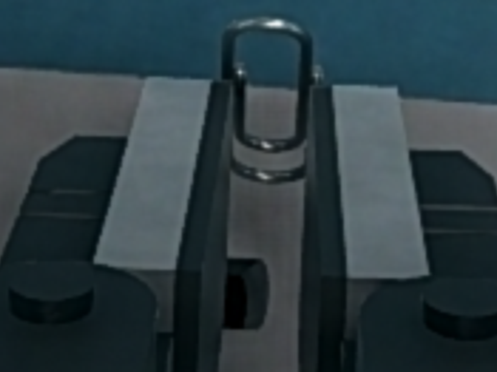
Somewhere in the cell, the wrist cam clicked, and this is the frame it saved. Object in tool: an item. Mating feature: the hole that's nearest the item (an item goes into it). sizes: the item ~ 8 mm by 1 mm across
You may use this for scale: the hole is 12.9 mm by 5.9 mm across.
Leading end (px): [268, 179]
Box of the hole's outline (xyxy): [115, 250, 270, 331]
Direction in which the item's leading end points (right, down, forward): [-0.04, 0.61, 0.79]

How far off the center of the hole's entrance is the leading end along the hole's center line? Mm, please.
Can't tell exactly from nearly end-on: roughly 0 to 19 mm. A side view would settle it.
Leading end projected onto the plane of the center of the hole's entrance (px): [263, 184]

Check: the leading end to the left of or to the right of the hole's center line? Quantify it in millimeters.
Right, 5.8 mm

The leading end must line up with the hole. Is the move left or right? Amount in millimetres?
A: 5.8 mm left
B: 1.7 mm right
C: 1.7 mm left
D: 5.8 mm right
A

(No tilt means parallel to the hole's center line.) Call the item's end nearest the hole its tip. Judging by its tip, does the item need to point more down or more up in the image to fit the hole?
up

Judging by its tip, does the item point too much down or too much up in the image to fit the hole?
down

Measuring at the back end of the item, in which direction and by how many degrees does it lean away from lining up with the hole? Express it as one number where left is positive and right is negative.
+6°

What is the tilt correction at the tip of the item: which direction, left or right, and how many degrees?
Left, 6°

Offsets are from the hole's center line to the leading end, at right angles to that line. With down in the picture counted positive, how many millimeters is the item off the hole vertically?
-9.0 mm

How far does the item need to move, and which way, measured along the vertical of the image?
9.0 mm toward the bottom

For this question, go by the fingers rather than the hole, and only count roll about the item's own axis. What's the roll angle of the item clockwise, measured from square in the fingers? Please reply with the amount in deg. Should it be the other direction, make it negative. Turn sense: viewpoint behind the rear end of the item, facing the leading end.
+2
